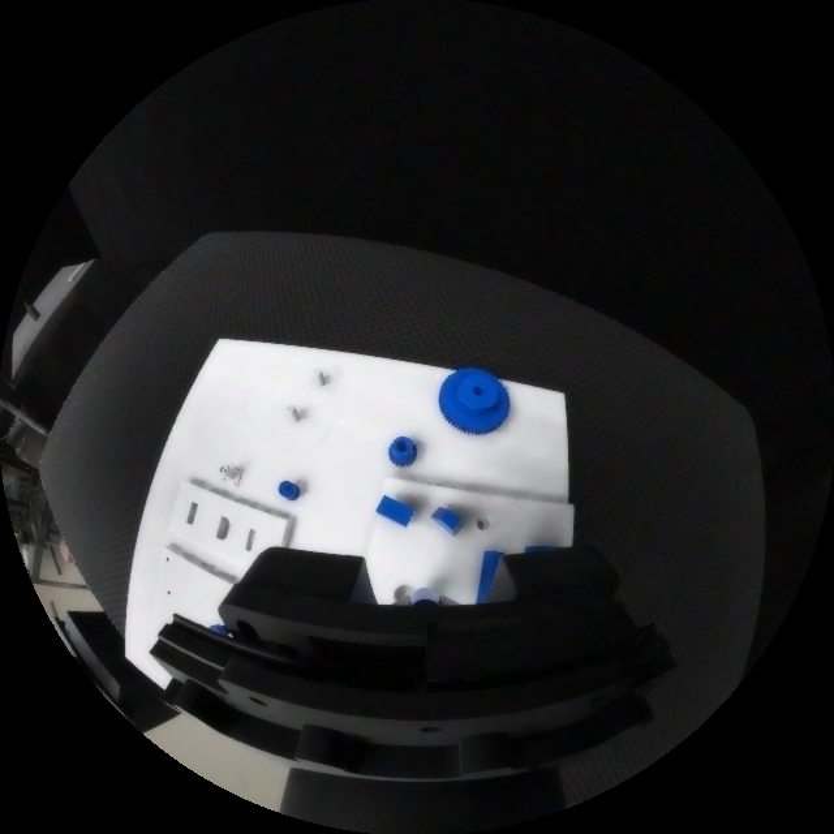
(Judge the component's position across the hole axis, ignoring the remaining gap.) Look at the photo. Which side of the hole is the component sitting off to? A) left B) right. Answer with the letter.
B
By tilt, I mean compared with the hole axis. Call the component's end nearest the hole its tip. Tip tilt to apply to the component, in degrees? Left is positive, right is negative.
+3°
